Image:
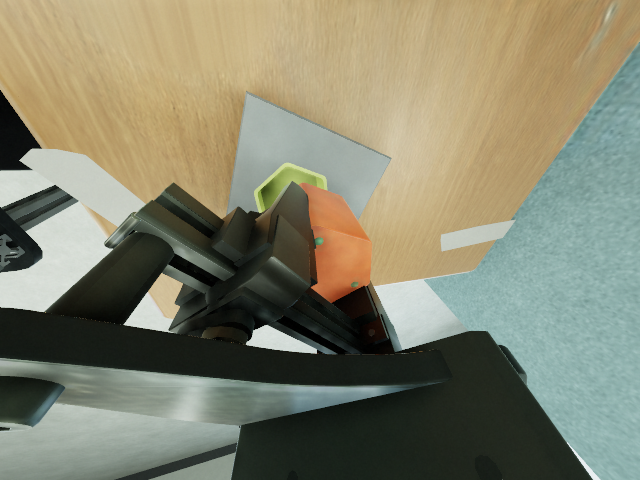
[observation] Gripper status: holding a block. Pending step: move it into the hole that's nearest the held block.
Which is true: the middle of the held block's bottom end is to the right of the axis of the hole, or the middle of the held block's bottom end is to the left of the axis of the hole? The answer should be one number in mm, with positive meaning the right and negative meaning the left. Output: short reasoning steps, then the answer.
Leading end at (307, 222), hole at (293, 203)
Gap along the axis ≈ 24.2 mm
Pushed straight in, it lands at (300, 203)
Its miss has a component of 7.2 px to the right
Scale that way ≈ 1.6 px/mm
Offset = 7.2 / 1.6 = 4.5 mm
Final answer: 4.5
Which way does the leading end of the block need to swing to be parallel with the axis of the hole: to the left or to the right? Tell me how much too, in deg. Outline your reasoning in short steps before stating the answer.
Leading end at (307, 222)
30 mm back along its center line: (315, 259)
If it were straight, that would be at (321, 259)
The difference has a component of 5.3 px to the left
At about 2.45 px/mm, that's 5.3 / 2.45 = 2.2 mm
Its back end leans asin(2.2 / 30) = 4° that way, so its leading end points to the right
Final answer: 4° left
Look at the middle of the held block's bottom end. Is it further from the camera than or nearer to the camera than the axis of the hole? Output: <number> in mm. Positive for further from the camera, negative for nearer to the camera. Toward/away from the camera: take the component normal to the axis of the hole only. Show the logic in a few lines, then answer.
Leading end at (307, 222), hole at (293, 203)
Gap along the axis ≈ 24.2 mm
Pushed straight in, it lands at (300, 203)
Its miss has a component of 1.8 px further from the camera
Scale that way ≈ 1.47 px/mm
Offset = 1.8 / 1.47 = 1.2 mm
Final answer: 1.2
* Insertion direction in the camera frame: [-0.23, -0.58, 0.78]
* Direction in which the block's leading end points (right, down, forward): [-0.16, -0.57, 0.80]
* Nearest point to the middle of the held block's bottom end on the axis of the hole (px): (299, 223)
